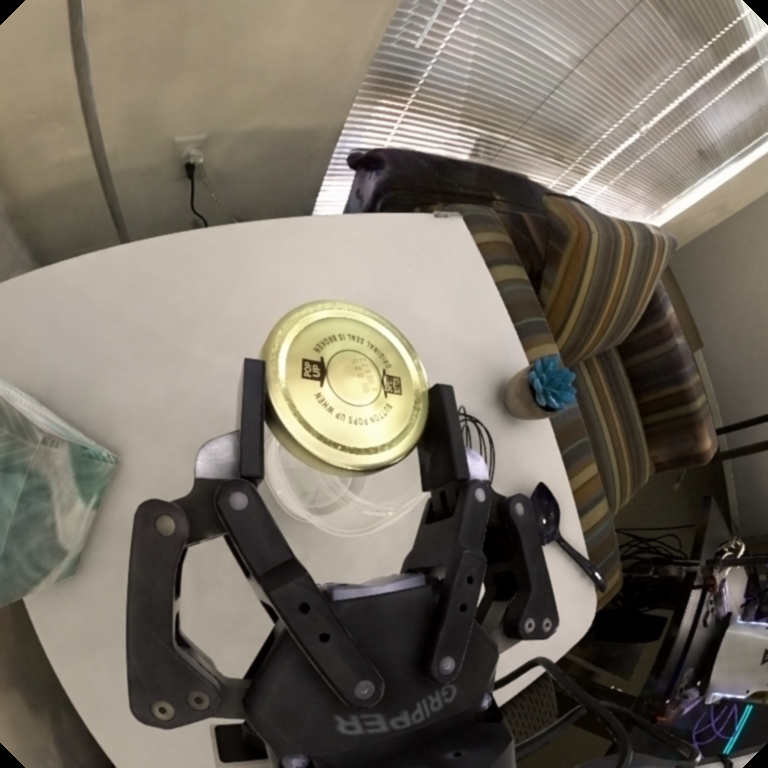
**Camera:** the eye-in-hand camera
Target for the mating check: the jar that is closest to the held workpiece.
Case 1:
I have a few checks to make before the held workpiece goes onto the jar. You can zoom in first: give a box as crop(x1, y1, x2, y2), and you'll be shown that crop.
crop(130, 240, 580, 690)
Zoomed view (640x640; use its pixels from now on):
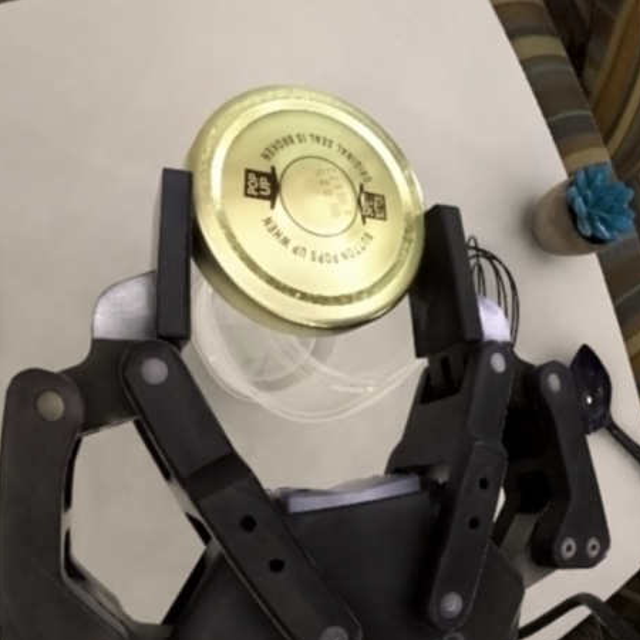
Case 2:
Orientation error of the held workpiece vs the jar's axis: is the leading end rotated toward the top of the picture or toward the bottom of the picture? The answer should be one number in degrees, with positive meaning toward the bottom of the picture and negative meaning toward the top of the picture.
8
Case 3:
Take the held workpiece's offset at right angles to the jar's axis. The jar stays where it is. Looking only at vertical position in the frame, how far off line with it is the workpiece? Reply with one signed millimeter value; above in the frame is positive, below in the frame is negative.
+17 mm
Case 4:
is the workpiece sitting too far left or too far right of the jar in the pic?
too far left
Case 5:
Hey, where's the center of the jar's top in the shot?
(367, 287)
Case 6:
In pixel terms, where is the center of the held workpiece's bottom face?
(303, 210)
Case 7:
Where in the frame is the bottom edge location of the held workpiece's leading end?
(308, 338)
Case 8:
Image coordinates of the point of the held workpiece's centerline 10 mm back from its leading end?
(320, 194)
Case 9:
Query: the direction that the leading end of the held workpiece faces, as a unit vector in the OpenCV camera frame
[-0.50, 0.39, 0.77]
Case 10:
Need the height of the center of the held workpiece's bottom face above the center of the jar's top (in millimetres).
13
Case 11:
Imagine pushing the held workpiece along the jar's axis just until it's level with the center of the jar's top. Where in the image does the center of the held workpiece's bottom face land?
(291, 223)
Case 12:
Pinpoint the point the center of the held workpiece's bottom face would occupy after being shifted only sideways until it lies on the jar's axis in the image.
(386, 280)
